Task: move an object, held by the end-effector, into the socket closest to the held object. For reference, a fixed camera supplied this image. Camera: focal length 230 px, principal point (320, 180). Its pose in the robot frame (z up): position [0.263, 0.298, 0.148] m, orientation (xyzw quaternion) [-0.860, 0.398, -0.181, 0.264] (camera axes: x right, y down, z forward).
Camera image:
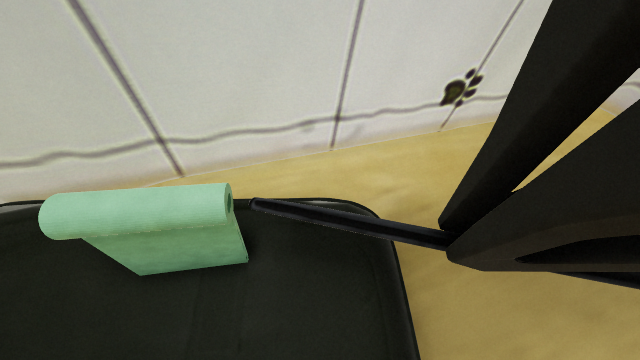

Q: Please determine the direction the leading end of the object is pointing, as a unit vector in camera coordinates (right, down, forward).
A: [-0.98, -0.20, -0.01]

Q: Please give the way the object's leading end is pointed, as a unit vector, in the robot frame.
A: [-0.49, 0.87, 0.03]

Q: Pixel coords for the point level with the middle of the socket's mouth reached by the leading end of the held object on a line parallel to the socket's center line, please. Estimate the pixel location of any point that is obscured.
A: (225, 204)

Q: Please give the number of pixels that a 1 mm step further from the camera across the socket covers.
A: 0.7

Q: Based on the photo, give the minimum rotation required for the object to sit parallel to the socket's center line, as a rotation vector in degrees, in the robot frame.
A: [-1, -1, 18]

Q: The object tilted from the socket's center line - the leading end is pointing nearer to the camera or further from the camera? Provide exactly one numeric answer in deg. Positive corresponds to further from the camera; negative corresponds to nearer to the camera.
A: 8.5

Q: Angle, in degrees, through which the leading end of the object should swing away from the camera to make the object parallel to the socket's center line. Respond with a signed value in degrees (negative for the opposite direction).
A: -8.5

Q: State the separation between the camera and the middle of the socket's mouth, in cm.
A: 8.1 cm

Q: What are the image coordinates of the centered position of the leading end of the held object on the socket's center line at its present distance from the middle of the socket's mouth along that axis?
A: (251, 201)

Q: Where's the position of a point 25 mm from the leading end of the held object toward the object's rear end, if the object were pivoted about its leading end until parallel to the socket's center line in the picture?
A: (328, 195)

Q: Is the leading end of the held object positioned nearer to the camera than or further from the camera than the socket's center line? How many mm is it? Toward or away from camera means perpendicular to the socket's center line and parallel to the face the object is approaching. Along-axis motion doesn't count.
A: 5 mm nearer

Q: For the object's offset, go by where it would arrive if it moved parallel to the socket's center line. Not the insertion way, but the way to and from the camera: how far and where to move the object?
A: 5 mm farther from the camera

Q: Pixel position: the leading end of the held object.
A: (249, 202)

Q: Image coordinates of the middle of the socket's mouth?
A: (229, 203)

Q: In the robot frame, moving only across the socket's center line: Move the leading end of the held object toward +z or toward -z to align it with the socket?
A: -z
